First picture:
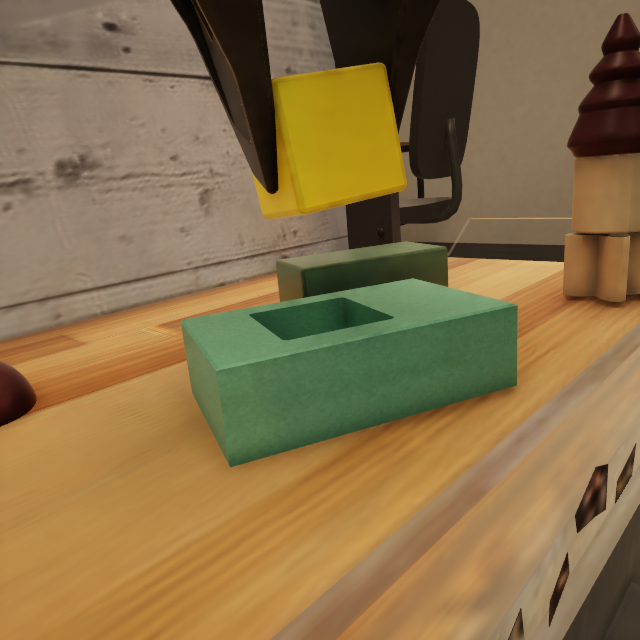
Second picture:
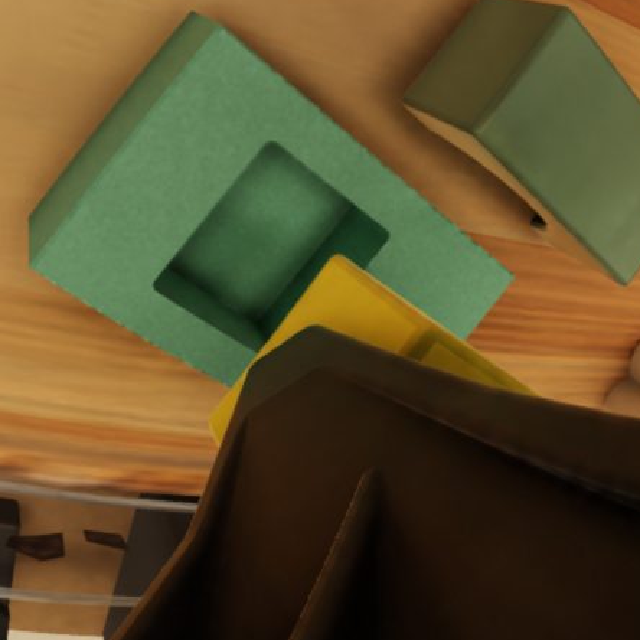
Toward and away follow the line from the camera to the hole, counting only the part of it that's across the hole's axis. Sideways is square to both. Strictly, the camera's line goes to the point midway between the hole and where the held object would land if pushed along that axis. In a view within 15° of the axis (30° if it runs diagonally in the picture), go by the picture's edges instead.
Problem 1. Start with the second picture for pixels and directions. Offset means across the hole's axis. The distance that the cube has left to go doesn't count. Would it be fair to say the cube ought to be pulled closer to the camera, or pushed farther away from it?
pulled
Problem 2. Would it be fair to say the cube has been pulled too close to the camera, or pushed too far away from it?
pushed
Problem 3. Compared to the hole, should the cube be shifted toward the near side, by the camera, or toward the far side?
Toward the near side, 6.0 mm.
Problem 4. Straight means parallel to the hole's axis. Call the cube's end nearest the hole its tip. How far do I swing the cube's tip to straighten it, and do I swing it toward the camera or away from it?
7.4°, toward the camera
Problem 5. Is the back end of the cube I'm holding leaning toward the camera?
Yes.
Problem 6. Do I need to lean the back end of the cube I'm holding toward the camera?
No.
